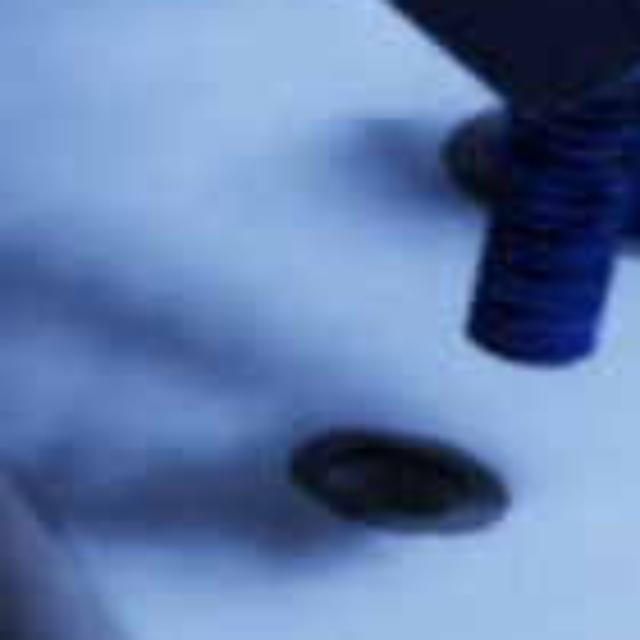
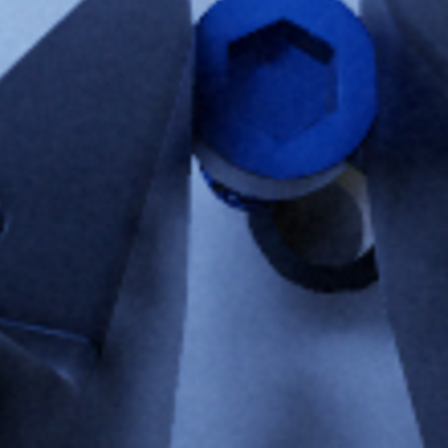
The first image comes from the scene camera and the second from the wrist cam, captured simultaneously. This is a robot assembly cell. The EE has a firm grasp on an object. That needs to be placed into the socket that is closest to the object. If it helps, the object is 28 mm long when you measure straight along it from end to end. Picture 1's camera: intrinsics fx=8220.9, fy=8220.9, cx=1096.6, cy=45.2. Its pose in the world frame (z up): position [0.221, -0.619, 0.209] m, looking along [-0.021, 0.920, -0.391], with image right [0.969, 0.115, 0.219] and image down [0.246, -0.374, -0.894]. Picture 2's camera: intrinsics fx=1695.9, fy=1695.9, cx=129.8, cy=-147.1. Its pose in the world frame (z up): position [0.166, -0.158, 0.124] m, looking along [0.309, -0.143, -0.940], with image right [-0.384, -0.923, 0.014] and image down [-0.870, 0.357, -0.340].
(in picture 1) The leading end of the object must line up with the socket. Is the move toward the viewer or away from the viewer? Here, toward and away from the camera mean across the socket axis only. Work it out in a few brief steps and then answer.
Leading end at (529, 339), socket at (399, 481)
Gap along the axis ≈ 8.6 mm
Pushed straight in, it lands at (502, 465)
Its miss has a component of 36.6 px away from the viewer
Scale that way ≈ 7.57 px/mm
Offset = 36.6 / 7.57 = 4.8 mm
Final answer: toward

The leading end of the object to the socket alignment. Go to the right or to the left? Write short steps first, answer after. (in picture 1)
Leading end at (529, 339), socket at (399, 481)
Gap along the axis ≈ 8.6 mm
Pushed straight in, it lands at (502, 465)
Its miss has a component of 96.4 px to the right
Scale that way ≈ 16.71 px/mm
Offset = 96.4 / 16.71 = 5.8 mm
Final answer: left

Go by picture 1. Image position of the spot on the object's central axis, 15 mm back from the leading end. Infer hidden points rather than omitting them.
(580, 116)

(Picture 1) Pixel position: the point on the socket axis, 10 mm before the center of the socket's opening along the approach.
(431, 333)

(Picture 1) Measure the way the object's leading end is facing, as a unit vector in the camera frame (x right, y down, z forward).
[-0.23, 0.89, 0.39]

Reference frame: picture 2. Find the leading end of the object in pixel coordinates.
(249, 158)

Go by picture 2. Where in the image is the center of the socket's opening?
(327, 211)

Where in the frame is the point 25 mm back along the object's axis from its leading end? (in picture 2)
(277, 88)

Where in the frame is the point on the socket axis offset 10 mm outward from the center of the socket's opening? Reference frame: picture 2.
(343, 192)

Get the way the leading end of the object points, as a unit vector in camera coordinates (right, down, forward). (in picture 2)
[-0.01, 0.34, 0.94]

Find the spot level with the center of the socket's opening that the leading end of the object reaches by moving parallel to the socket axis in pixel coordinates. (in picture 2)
(240, 176)

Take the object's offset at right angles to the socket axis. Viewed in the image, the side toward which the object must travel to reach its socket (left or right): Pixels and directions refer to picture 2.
Right

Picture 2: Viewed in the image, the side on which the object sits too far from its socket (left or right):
Left

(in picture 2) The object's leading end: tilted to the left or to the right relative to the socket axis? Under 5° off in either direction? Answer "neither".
neither
